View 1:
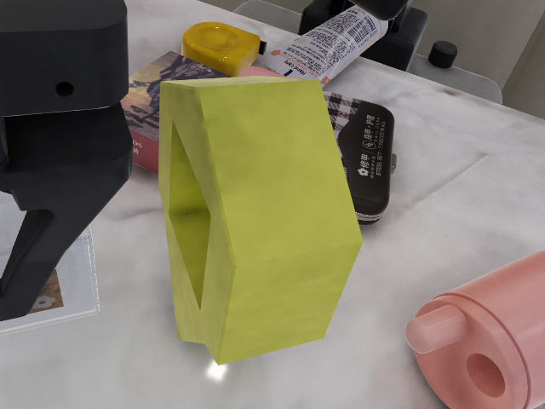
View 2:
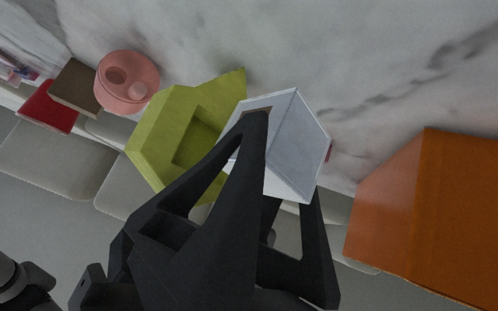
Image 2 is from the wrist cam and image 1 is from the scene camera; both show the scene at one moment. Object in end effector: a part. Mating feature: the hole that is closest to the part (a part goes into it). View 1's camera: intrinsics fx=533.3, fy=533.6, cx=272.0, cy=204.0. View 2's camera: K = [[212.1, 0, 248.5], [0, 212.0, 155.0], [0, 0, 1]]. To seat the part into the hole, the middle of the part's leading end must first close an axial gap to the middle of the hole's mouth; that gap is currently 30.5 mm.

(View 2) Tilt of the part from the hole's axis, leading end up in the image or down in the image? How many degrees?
down, 1 degree
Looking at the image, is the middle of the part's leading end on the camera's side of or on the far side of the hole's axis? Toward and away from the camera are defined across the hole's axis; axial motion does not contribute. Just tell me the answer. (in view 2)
far side
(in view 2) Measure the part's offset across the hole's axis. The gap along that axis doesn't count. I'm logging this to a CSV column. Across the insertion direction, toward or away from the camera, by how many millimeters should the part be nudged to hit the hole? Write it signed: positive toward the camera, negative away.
7
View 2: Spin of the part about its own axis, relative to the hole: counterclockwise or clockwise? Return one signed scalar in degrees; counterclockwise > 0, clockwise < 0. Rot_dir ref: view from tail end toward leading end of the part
-7
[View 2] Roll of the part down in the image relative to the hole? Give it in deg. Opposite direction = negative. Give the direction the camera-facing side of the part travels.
-7
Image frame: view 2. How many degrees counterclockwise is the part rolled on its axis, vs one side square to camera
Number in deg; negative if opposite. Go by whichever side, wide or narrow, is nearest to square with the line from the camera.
-33
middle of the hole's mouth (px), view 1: (186, 215)
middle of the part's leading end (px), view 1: (85, 221)
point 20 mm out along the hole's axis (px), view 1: (122, 225)
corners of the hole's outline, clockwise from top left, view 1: (172, 117), (211, 216), (200, 311), (168, 215)
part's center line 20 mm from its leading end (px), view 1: (15, 232)
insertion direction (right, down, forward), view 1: [0.92, -0.14, 0.36]
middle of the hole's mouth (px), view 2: (210, 147)
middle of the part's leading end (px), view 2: (246, 148)
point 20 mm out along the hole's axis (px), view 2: (227, 147)
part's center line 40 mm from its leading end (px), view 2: (298, 148)
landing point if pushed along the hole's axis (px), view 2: (218, 147)
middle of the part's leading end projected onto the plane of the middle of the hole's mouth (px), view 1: (181, 207)
